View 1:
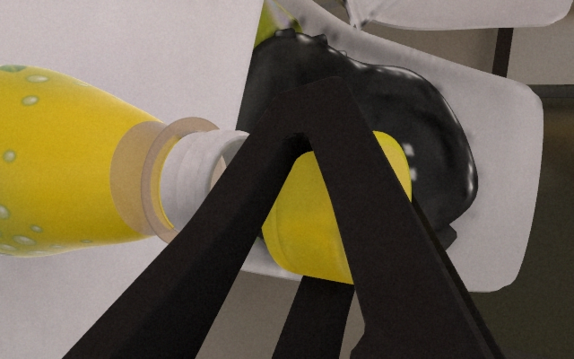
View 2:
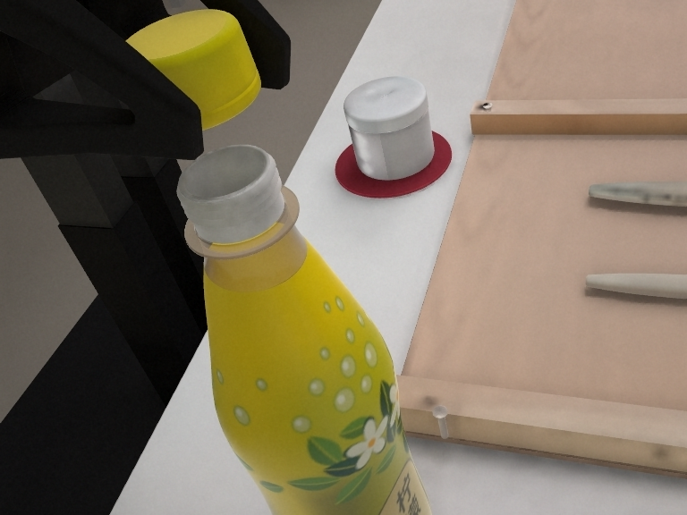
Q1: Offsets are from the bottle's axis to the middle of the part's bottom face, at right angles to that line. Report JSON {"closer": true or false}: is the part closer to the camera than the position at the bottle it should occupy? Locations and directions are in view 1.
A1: {"closer": true}

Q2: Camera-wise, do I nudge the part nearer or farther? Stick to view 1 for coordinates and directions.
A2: farther

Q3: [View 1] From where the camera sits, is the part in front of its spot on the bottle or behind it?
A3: in front
